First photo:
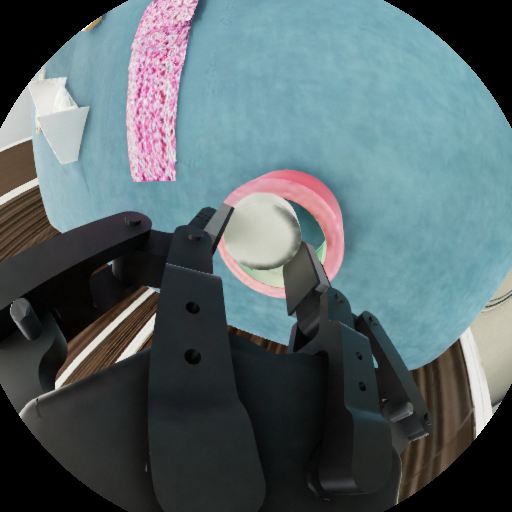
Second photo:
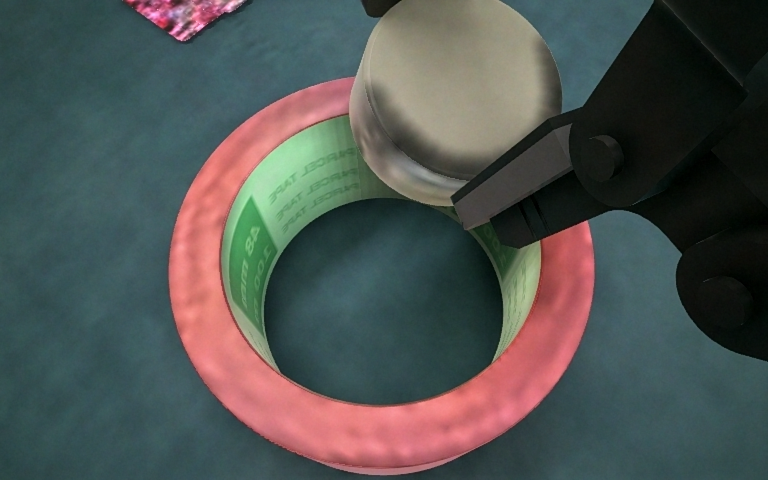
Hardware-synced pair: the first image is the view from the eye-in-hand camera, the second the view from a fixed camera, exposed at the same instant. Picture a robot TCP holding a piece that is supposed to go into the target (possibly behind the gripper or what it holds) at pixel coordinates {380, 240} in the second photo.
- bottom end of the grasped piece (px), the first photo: (263, 225)
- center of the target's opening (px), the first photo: (274, 247)
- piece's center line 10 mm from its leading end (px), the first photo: (262, 232)
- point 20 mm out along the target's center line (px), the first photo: (265, 262)
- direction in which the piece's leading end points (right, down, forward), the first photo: [0.06, -0.56, 0.83]
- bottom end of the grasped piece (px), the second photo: (438, 119)
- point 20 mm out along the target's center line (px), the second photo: (378, 199)
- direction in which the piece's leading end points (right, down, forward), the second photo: [-0.21, 0.21, 0.95]
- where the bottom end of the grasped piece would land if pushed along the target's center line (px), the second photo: (433, 162)
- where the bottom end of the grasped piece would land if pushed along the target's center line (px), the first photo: (271, 215)
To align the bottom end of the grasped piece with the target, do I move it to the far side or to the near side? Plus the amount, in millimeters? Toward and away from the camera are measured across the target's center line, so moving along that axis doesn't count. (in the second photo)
22.1 mm to the near side
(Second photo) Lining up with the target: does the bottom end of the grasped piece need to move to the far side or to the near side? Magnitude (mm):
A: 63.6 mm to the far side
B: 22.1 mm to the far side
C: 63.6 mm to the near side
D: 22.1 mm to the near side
D
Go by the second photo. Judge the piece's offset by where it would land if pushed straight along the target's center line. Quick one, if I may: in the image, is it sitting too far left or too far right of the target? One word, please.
right
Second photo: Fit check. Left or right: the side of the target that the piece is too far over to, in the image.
Right
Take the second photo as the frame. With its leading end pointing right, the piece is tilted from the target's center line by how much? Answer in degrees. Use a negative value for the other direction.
-14
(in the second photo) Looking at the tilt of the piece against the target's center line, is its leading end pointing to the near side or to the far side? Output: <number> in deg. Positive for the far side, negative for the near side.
11
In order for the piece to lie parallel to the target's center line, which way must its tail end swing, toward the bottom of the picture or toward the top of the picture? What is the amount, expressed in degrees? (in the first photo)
1° up
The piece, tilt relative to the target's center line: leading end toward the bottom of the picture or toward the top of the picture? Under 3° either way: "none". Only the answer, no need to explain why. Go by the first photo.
none
